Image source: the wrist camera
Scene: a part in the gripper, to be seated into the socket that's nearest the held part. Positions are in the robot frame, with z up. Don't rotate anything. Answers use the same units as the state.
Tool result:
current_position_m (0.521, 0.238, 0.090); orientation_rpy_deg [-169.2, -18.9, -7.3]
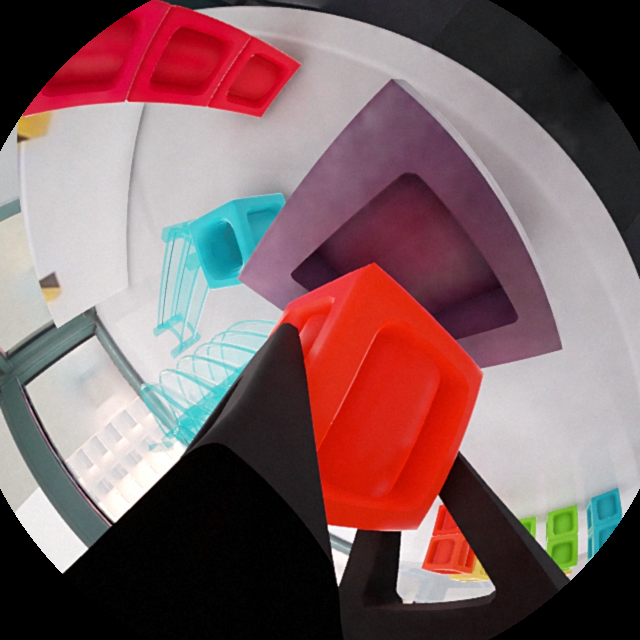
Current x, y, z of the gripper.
(0.521, 0.238, 0.090)
